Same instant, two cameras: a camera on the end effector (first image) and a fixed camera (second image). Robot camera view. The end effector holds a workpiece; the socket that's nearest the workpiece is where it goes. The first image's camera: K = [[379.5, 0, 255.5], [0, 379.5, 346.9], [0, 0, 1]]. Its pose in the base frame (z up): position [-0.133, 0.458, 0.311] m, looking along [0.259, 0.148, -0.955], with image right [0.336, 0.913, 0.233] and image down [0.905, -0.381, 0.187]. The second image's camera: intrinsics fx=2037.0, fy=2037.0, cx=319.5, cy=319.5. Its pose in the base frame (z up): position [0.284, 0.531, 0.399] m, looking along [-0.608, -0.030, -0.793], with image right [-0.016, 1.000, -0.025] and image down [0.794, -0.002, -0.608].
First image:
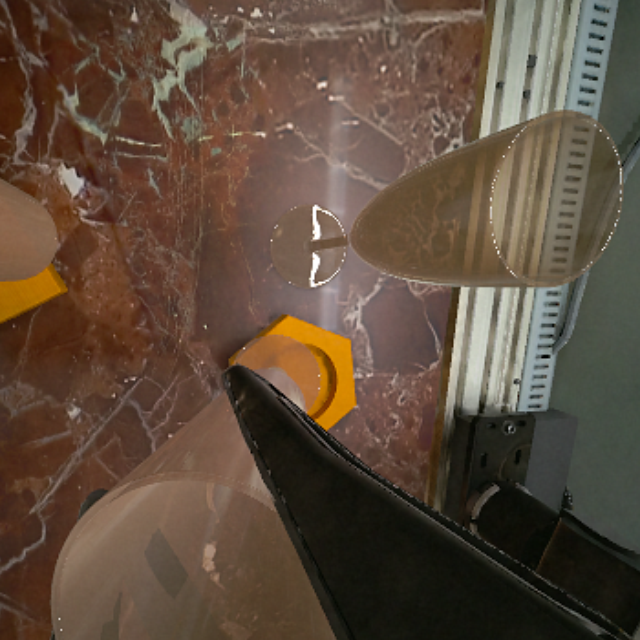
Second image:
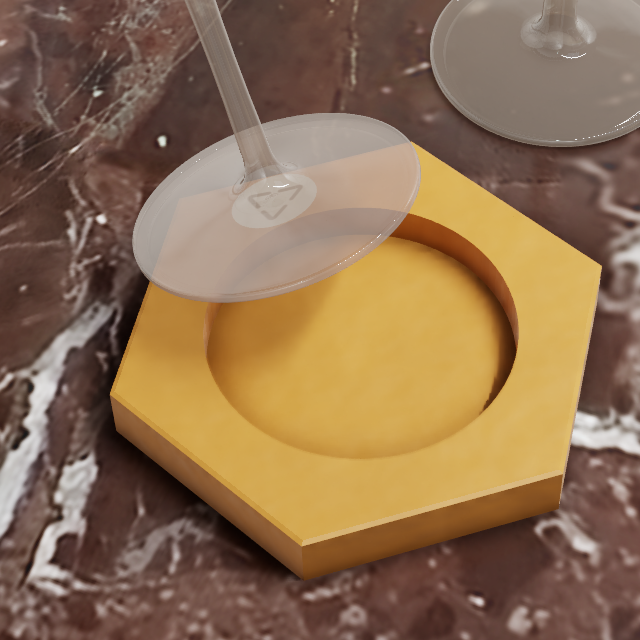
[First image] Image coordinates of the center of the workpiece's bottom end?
(275, 379)
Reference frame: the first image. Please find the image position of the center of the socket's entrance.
(297, 385)
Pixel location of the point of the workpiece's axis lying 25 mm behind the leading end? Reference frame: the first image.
(273, 384)
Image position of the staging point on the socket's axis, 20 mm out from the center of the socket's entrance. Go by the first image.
(305, 392)
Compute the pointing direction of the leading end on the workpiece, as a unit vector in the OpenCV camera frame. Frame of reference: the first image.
[0.10, -0.06, 0.99]
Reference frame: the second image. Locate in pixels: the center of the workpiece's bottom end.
(276, 207)
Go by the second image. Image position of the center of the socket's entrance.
(360, 327)
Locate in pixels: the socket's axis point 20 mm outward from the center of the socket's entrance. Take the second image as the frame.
(359, 274)
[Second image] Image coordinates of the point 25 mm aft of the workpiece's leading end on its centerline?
(244, 120)
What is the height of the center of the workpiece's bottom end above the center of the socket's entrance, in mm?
19.7
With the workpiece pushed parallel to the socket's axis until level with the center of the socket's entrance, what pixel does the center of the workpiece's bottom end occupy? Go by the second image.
(279, 260)
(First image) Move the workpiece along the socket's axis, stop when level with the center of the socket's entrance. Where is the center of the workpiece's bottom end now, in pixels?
(268, 373)
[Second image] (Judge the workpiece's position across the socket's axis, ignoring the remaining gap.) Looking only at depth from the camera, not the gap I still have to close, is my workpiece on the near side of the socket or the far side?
It's on the far side.
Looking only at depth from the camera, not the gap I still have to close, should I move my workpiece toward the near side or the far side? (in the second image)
Toward the near side.
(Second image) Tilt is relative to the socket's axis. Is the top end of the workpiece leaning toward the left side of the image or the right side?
Left side
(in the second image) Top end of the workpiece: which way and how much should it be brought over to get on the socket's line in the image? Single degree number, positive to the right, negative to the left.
14°
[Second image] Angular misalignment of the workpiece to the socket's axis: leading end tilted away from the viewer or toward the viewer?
toward
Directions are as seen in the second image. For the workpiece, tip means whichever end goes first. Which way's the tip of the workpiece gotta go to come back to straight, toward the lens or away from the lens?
Away
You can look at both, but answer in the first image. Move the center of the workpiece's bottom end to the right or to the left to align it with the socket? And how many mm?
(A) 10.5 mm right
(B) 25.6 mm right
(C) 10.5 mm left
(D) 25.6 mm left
B
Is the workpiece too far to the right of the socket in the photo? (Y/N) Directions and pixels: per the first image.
N
